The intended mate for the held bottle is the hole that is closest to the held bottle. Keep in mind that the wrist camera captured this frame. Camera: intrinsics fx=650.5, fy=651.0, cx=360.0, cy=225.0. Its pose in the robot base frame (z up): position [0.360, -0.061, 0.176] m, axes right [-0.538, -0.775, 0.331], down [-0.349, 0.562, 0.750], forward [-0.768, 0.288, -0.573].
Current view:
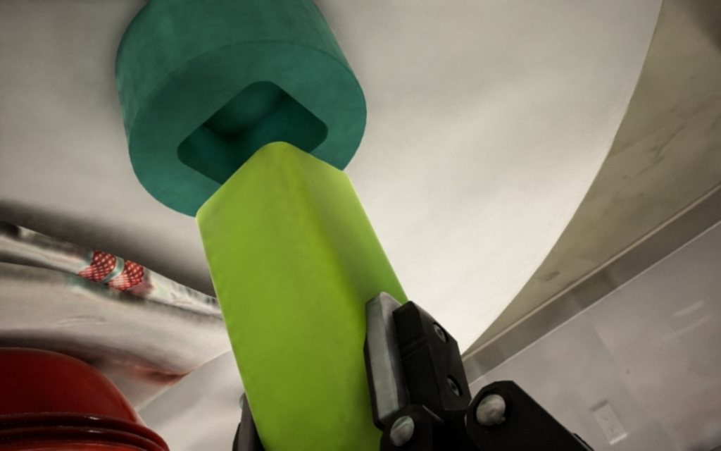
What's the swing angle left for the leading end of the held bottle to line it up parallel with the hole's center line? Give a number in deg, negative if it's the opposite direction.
-1

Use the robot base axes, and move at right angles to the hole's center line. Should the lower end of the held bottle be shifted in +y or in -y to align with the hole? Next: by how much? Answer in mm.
-y, 0.8 mm

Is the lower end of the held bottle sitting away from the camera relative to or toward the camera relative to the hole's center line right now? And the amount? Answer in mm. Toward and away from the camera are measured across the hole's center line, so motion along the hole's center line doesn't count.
away, 1.5 mm

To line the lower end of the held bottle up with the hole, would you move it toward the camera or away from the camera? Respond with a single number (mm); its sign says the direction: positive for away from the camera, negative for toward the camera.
-1.5

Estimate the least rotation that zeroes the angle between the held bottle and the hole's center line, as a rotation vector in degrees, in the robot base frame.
[0, 0, 0]

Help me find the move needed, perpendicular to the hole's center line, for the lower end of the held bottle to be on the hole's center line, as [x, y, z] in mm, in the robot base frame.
[1.3, -0.8, 0.0]

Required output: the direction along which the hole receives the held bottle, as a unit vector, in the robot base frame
[0.00, 0.00, -1.00]

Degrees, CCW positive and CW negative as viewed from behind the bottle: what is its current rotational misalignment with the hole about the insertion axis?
7°

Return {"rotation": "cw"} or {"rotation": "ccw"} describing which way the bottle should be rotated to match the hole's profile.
{"rotation": "cw"}

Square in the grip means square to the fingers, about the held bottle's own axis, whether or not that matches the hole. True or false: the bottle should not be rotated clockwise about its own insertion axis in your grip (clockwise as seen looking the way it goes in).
False

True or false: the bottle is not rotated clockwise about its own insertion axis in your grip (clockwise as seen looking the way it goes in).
True

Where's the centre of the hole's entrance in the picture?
[255, 142]

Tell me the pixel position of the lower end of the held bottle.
[274, 198]

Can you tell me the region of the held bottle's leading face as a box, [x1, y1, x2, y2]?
[185, 132, 357, 251]

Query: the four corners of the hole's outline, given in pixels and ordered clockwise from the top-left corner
[166, 154], [261, 72], [335, 132], [249, 200]

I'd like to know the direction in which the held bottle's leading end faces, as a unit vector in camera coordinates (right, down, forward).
[-0.34, -0.75, 0.57]

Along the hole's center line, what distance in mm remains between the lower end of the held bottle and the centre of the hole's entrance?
23.2 mm

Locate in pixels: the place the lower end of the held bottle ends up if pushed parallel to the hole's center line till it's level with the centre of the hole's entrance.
[255, 146]
